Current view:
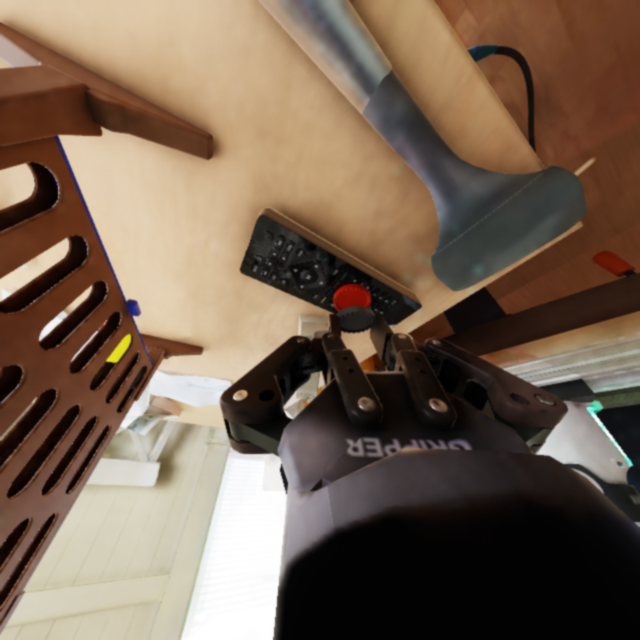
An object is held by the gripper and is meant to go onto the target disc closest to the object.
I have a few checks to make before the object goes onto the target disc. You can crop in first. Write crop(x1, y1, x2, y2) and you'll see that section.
crop(310, 260, 410, 360)
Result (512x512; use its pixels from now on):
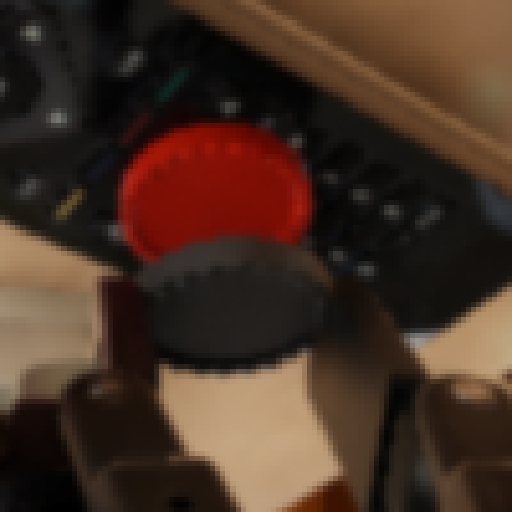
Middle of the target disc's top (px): [216, 217]
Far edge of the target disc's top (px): [223, 280]
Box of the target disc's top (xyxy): [120, 145, 313, 280]
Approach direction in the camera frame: [0.02, -0.76, 0.64]
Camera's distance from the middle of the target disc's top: 18.0 cm
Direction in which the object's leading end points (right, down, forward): [0.01, -0.84, 0.55]
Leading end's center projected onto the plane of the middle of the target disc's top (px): [218, 218]
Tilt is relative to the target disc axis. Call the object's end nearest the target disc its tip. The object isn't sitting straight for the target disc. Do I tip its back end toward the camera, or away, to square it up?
Toward
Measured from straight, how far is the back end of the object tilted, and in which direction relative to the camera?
6.8°, away from the camera
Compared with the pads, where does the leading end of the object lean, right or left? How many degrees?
Unclear from this view: probably between 12.0 degrees left and 18.0 degrees right. I'd look again from closer, or from another side.
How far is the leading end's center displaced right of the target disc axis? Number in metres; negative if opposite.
0.0003
